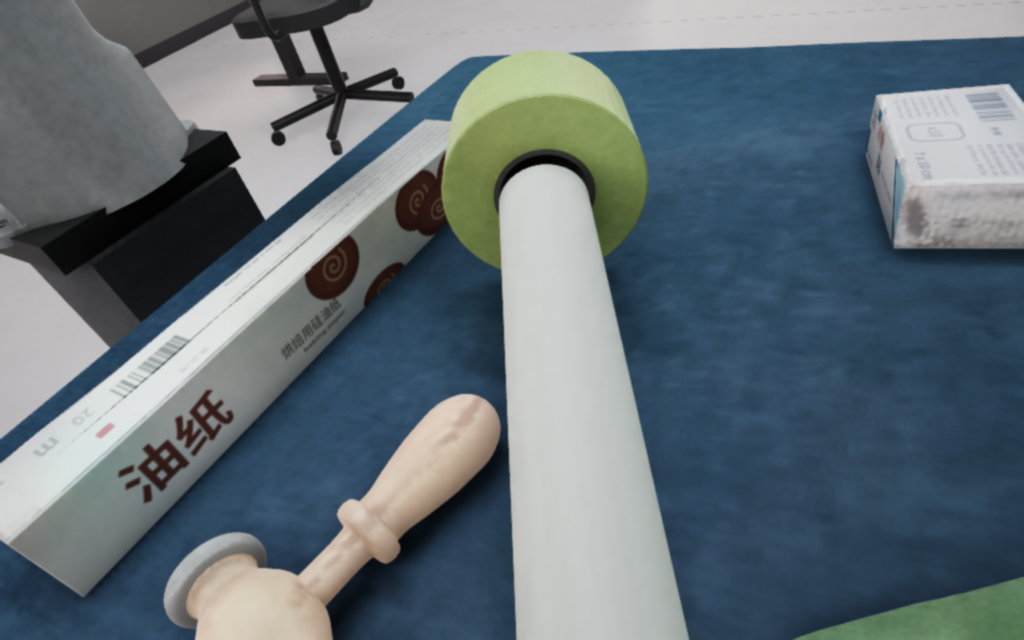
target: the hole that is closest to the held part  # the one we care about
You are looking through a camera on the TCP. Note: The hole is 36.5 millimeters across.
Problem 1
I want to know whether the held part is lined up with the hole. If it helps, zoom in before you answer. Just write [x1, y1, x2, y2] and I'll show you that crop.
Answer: [350, 130, 780, 560]
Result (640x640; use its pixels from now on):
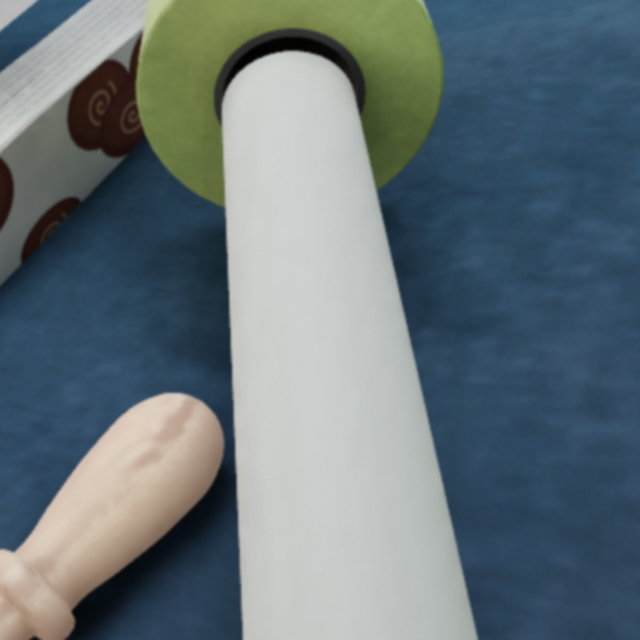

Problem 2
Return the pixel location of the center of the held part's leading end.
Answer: (288, 109)

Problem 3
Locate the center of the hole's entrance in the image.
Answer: (289, 99)

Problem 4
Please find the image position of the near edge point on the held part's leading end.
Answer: (282, 51)

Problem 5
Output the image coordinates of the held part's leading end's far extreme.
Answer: (293, 162)

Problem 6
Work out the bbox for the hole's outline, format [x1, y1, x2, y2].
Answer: [222, 36, 356, 155]

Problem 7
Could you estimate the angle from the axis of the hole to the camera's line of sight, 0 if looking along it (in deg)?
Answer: 30.9

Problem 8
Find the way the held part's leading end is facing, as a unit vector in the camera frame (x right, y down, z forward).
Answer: [-0.04, -0.72, 0.69]

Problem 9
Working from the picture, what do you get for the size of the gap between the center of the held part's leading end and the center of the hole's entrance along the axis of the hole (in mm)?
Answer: 6

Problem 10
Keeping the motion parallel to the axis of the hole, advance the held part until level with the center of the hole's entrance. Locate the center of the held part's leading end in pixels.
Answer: (287, 98)

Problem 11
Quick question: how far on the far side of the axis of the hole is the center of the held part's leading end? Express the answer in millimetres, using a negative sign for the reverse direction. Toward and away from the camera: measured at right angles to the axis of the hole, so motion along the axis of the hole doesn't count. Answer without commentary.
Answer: 0

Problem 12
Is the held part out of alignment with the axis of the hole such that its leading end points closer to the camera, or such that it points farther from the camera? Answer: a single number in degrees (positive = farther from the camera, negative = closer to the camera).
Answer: -3.9

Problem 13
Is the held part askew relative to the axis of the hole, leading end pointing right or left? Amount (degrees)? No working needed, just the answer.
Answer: 1.1° left

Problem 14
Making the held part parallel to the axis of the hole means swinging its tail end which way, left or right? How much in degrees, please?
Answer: 1.1° left
